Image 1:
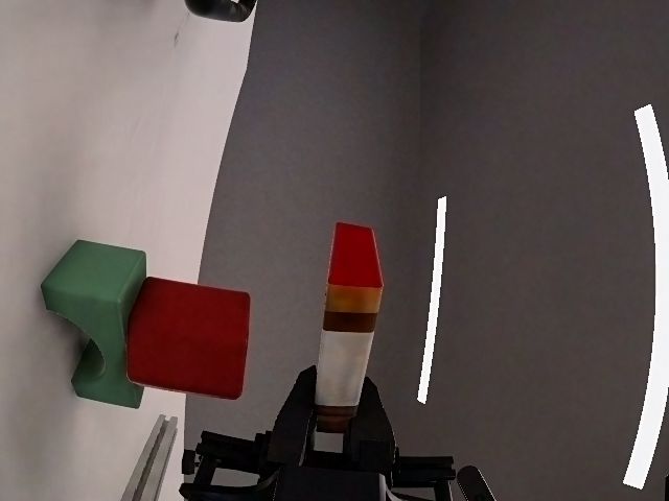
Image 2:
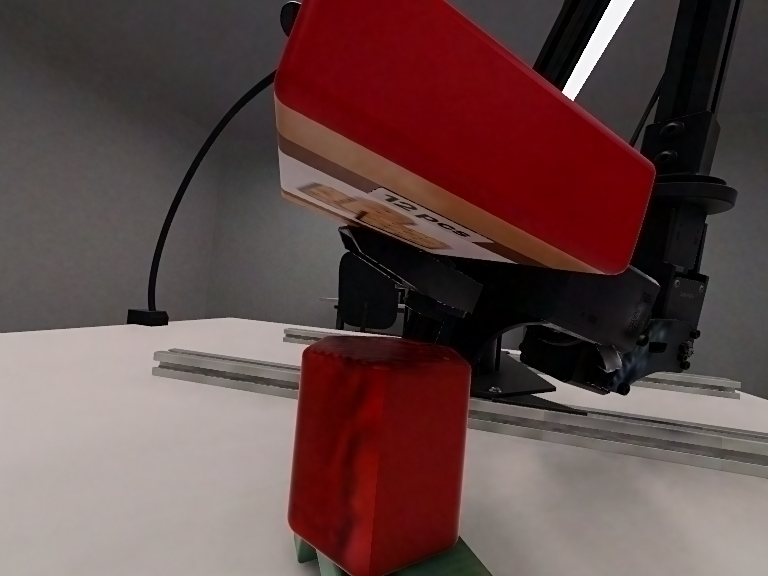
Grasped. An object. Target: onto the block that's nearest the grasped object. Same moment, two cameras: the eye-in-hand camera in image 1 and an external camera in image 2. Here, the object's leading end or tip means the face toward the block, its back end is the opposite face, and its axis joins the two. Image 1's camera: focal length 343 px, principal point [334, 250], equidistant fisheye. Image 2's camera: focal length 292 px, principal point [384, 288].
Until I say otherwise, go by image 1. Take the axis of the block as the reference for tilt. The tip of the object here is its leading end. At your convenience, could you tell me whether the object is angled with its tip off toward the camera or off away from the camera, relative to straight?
Away

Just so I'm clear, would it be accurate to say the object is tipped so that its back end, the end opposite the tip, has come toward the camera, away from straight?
Yes

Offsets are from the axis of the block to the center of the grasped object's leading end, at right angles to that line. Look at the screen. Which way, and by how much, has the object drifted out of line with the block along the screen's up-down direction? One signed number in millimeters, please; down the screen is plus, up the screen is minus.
-10 mm

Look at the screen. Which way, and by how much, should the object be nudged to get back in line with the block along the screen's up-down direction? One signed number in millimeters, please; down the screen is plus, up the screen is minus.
+10 mm

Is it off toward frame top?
Yes
